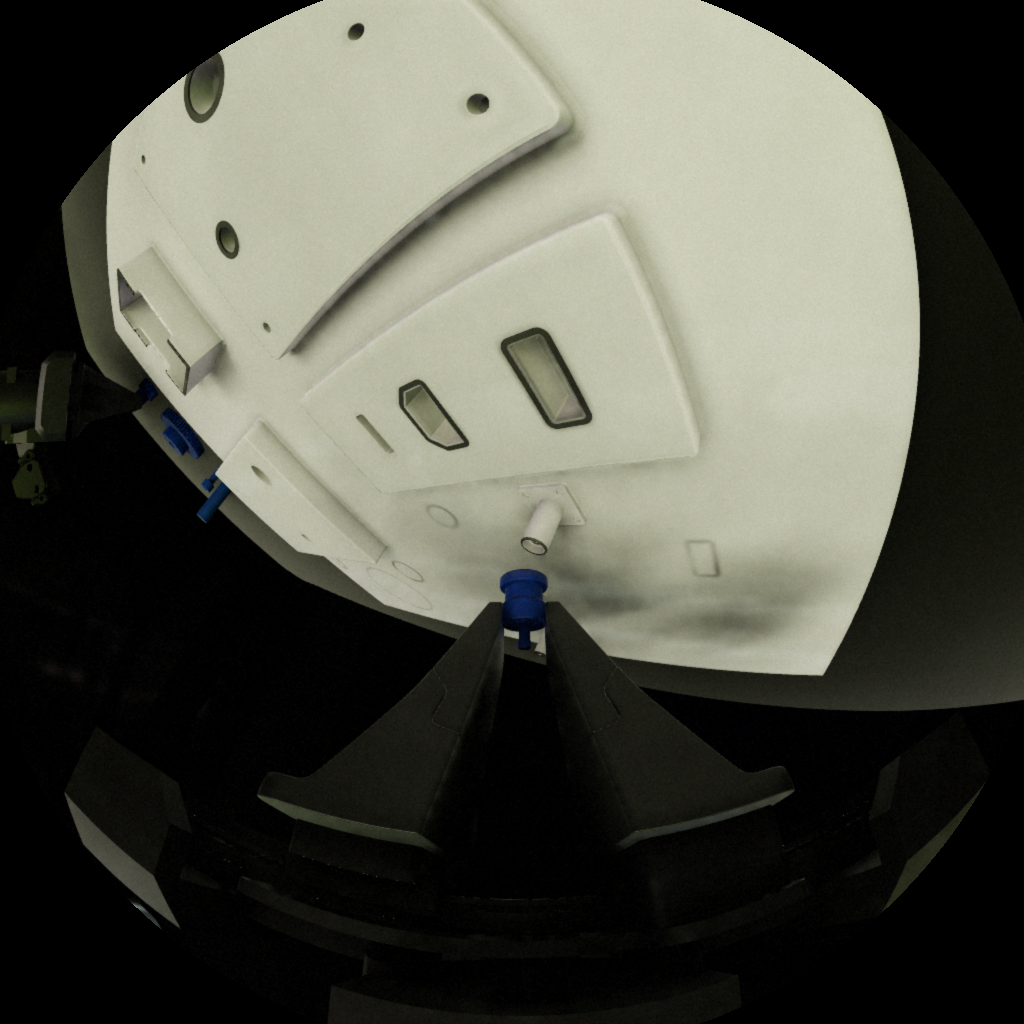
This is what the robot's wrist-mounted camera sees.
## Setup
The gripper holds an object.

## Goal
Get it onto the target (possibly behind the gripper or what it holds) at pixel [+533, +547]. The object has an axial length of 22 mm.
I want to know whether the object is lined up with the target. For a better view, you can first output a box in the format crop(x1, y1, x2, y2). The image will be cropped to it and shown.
crop(430, 530, 610, 710)
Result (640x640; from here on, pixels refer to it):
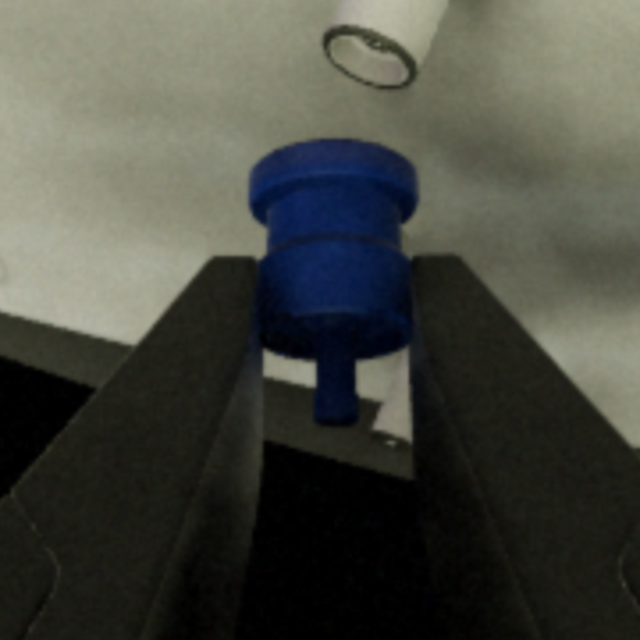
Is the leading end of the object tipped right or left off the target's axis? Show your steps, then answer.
Leading end at [333, 175]
20 mm back along its center line: [336, 401]
If it were straight, that would be at [237, 384]
The difference has a component of 95.8 px right
At about 12.65 px/mm, that's 95.8 / 12.65 = 7.6 mm
Its back end leans asin(7.6 / 20) = 22° that way, so its leading end points left
Final answer: Left
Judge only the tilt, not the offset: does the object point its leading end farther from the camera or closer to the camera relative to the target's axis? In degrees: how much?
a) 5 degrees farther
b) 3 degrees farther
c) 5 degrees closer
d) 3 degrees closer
a
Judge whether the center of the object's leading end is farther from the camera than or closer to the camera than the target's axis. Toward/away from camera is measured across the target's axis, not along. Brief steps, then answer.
Leading end at [333, 175], target at [367, 61]
Gap along the axis ≈ 6.8 mm
Pushed straight on, it lands at [362, 109]
Its miss has a component of 45.4 px farther from the camera
Scale that way ≈ 5.36 px/mm
Offset = 45.4 / 5.36 = 8.5 mm
Final answer: Farther
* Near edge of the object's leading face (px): [347, 136]
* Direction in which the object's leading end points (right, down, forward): [0.00, -0.81, 0.59]
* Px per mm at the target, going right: 12.2
